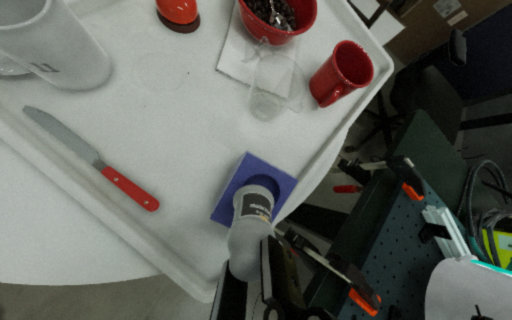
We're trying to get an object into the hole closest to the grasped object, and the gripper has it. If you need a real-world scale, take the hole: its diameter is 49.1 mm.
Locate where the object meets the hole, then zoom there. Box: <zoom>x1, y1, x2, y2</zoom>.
<zoom>150, 140, 330, 320</zoom>
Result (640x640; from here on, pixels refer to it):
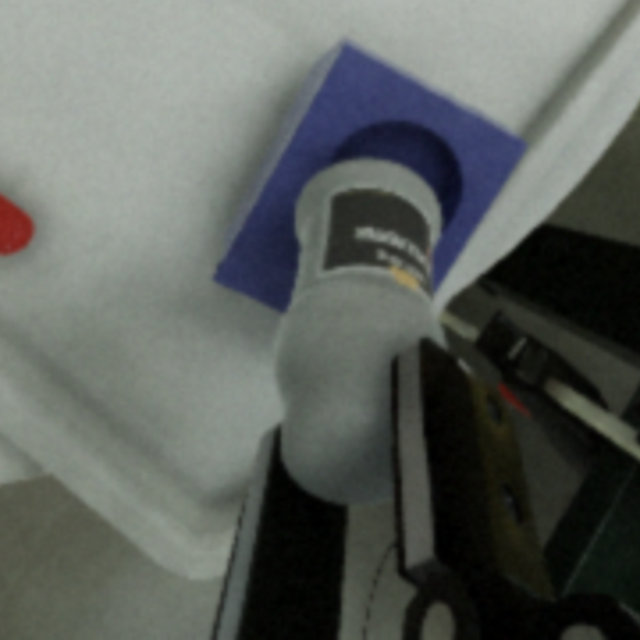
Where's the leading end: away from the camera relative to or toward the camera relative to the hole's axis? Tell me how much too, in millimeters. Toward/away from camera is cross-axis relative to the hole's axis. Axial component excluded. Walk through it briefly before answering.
Leading end at (368, 218), hole at (393, 188)
Gap along the axis ≈ 24.3 mm
Pushed straight in, it lands at (365, 186)
Its miss has a component of 6.0 px toward the camera
Scale that way ≈ 2.7 px/mm
Offset = 6.0 / 2.7 = 2.2 mm
Answer: 2.2 mm toward
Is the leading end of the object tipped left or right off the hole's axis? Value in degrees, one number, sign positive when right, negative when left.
+6
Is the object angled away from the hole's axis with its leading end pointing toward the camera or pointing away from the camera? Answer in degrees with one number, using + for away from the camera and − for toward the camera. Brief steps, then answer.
If it were straight, the object would be seen about 26° from end-on
It's seen about 39° from end-on
Its back end leans 39 - 26 = 13° away from the camera, so its leading end points toward the camera
Answer: -13
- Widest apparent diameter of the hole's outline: 140 px
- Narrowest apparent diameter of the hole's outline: 131 px
